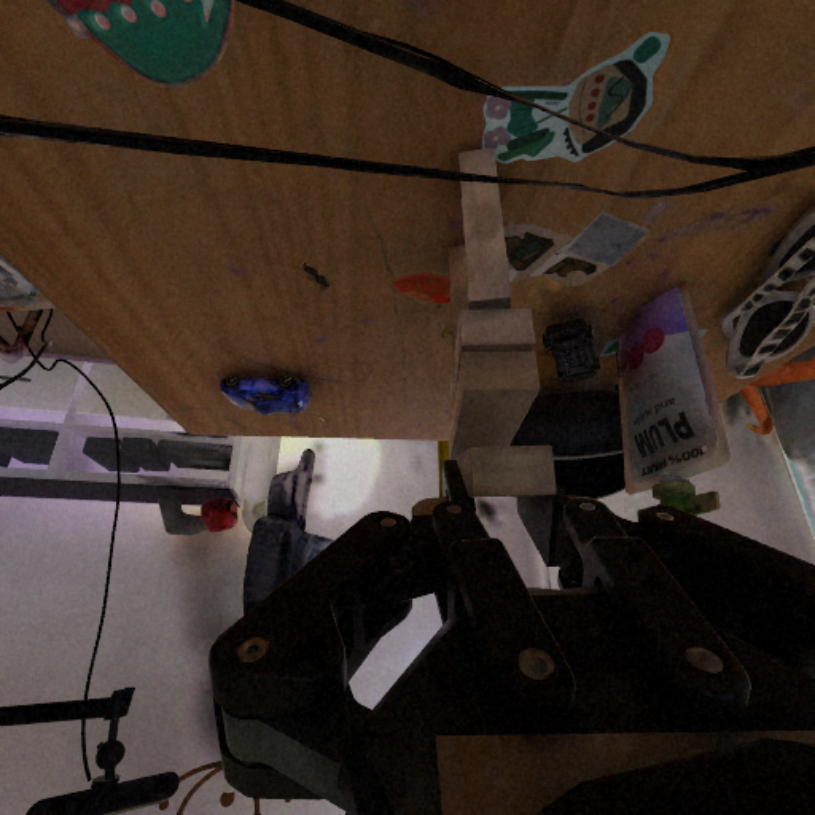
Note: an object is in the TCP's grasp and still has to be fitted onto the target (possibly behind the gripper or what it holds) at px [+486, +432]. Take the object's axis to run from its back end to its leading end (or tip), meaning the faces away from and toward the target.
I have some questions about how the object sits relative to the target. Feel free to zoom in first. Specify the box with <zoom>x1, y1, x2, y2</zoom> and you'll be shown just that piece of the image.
<zoom>390, 290, 630, 530</zoom>
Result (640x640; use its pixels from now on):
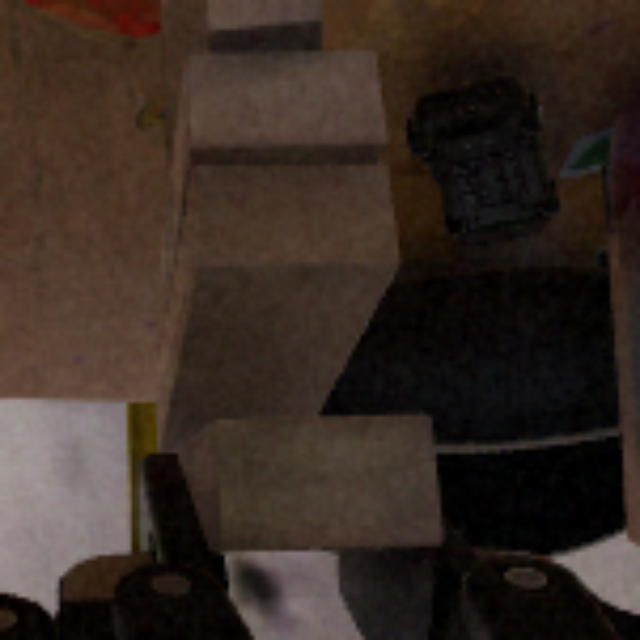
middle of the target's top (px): (256, 380)
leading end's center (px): (259, 445)
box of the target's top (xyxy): [154, 264, 406, 459]
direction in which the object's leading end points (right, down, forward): [-0.03, -0.98, 0.20]
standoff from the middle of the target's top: 12 mm
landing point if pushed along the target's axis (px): (253, 366)
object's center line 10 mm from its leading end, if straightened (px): (265, 514)

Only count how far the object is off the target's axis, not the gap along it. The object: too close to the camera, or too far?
Too close

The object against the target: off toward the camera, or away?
toward the camera

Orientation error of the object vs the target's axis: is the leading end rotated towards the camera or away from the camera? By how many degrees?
towards, 14 degrees

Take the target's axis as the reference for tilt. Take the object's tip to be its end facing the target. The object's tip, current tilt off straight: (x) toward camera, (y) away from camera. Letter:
x

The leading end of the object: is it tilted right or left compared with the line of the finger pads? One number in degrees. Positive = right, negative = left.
-1

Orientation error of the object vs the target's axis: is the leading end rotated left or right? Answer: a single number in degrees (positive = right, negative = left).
1

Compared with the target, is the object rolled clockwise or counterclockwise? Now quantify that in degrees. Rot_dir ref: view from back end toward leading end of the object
clockwise, 1 degree
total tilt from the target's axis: 14 degrees
